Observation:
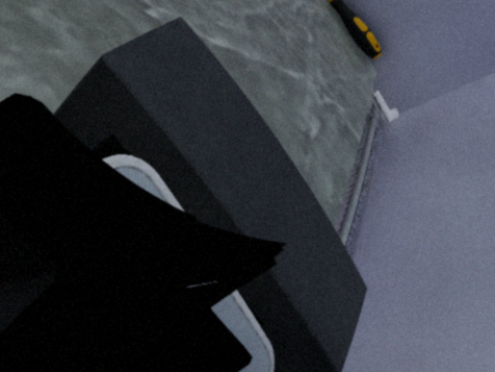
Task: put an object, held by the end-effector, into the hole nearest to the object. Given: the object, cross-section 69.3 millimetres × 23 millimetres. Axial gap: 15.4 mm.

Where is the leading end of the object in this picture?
(188, 268)
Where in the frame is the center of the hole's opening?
(166, 245)
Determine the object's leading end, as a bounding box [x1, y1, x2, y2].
[82, 152, 278, 352]
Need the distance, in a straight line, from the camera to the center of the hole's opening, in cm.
11.9 cm
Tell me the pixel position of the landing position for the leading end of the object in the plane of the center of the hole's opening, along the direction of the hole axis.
(216, 228)
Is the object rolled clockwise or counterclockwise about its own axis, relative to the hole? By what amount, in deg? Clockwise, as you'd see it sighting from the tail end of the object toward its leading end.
Clockwise, 10°
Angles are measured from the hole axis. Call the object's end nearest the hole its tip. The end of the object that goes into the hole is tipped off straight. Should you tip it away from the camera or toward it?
away
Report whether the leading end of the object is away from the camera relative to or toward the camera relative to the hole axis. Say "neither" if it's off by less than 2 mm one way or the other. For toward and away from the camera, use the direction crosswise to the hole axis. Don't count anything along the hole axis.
Toward
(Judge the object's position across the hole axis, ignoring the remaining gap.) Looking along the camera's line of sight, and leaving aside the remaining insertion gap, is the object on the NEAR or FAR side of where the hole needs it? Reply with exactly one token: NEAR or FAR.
NEAR
